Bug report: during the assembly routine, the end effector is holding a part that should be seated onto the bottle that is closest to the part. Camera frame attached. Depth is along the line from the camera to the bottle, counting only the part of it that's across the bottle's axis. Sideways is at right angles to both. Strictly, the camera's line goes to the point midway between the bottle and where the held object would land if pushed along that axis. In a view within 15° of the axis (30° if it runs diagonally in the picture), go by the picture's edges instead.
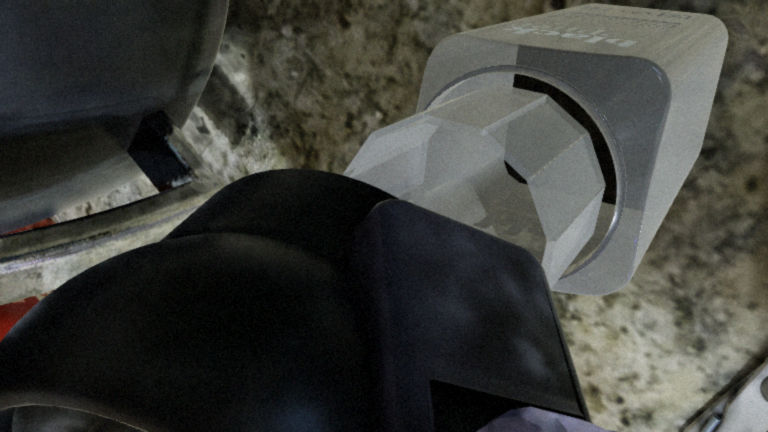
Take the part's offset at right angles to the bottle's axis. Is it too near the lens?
No
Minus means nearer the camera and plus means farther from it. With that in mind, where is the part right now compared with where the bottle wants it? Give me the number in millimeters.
+2.4 mm
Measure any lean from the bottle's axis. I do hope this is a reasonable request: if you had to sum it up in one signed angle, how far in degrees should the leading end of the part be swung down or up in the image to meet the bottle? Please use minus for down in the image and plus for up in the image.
-14.3°
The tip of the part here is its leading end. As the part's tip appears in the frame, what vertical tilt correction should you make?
Tip tilted down
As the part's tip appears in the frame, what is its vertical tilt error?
Tip tilted up
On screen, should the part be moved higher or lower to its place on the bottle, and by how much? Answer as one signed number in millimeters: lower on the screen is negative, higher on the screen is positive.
+1.0 mm
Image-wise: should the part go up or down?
Up
